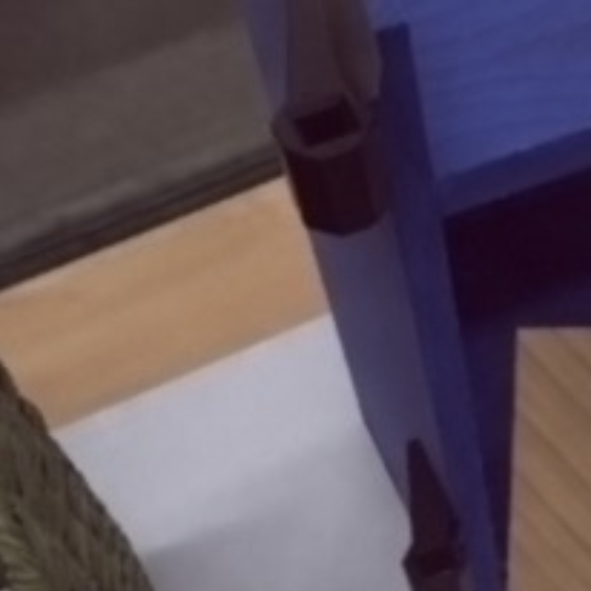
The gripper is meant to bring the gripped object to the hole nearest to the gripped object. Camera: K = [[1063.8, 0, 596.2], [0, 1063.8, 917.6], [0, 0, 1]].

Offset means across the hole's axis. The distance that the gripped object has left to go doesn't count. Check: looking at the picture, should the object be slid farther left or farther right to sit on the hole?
Farther left

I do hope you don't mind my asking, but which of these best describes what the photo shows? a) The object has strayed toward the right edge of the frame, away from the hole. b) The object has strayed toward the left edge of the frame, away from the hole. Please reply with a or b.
a

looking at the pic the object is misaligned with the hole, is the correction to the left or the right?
to the left

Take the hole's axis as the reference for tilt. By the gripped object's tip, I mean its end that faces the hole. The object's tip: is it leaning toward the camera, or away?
away
